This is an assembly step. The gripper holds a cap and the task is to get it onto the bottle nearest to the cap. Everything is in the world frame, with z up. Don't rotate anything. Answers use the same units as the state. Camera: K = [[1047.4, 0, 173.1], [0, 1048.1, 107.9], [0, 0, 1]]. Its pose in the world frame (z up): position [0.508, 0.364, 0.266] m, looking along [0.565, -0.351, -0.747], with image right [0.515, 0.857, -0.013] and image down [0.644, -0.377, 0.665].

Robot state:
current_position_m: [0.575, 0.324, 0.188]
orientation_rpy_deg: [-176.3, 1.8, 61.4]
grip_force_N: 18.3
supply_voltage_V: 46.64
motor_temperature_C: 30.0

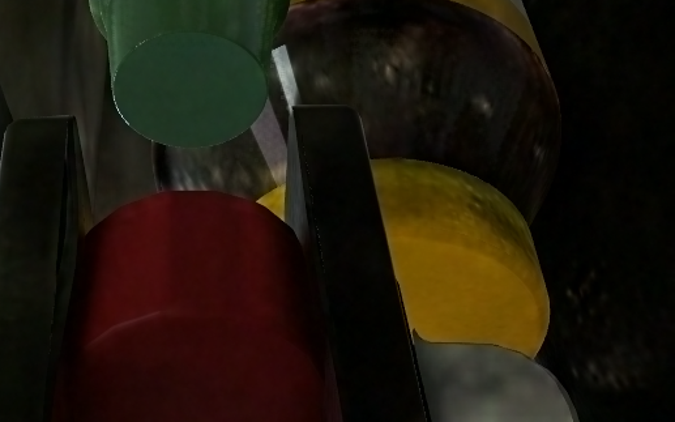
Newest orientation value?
[-176.3, 1.8, 61.4]
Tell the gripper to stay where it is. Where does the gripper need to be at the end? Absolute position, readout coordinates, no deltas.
[0.575, 0.324, 0.188]
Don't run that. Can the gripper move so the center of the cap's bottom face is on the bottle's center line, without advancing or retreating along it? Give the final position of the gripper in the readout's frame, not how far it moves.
[0.573, 0.325, 0.188]
